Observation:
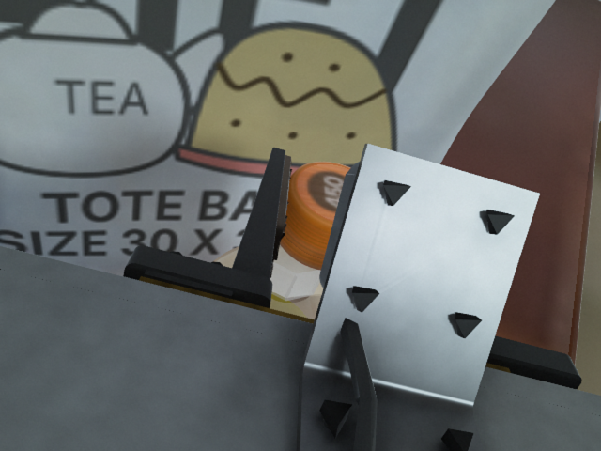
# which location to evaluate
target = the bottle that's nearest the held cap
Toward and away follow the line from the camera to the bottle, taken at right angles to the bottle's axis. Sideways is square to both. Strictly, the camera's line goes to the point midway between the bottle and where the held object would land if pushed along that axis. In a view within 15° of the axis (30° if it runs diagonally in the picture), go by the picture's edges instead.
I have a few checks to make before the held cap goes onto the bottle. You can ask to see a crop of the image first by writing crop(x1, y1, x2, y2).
crop(230, 170, 420, 360)
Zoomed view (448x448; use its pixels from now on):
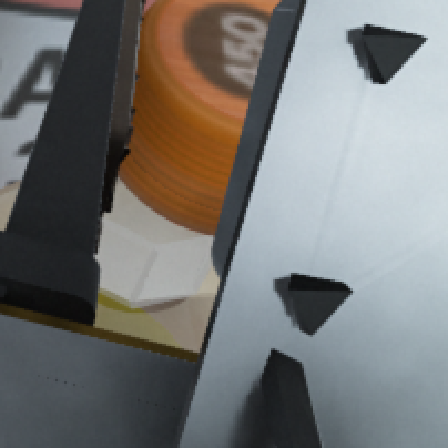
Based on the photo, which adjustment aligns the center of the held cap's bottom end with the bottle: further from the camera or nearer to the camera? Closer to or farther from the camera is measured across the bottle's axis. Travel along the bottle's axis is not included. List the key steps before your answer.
Leading end at (213, 150), bottle at (159, 173)
Gap along the axis ≈ 6.2 mm
Pushed straight on, it lands at (201, 175)
Its miss has a component of 15.3 px further from the camera
Scale that way ≈ 5.58 px/mm
Offset = 15.3 / 5.58 = 2.7 mm
Final answer: nearer
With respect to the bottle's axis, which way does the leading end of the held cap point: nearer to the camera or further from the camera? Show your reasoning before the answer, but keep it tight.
Leading end at (213, 150)
10 mm back along its center line: (235, 100)
If it were straight, that would be at (234, 106)
The difference has a component of 6.2 px further from the camera
At about 5.61 px/mm, that's 6.2 / 5.61 = 1.1 mm
Its upper end leans asin(1.1 / 10) = 6° that way, so its leading end points nearer to the camera
Final answer: nearer
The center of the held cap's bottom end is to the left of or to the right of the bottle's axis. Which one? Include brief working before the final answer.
Leading end at (213, 150), bottle at (159, 173)
Gap along the axis ≈ 6.2 mm
Pushed straight on, it lands at (201, 175)
Its miss has a component of 38.5 px to the right
Scale that way ≈ 7.12 px/mm
Offset = 38.5 / 7.12 = 5.4 mm
Final answer: right
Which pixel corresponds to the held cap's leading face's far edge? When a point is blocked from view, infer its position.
(243, 81)
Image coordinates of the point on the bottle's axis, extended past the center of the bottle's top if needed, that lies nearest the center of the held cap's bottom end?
(170, 147)
